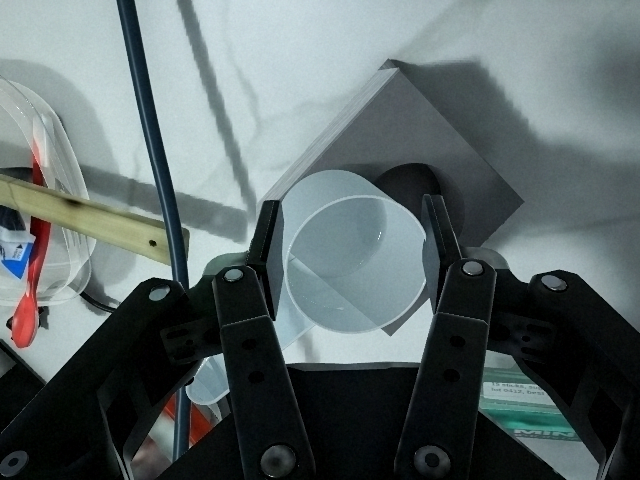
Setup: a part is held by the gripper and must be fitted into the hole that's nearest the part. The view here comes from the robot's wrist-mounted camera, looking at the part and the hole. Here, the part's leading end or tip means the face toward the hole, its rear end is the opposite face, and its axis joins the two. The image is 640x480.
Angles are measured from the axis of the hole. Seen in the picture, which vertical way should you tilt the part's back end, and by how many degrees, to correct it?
Up, 2°

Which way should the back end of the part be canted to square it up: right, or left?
It should be canted left.

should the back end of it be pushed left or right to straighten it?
left

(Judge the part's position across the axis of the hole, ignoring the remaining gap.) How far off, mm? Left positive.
35.9 mm

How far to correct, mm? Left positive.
-35.9 mm

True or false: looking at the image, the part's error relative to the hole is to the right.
False
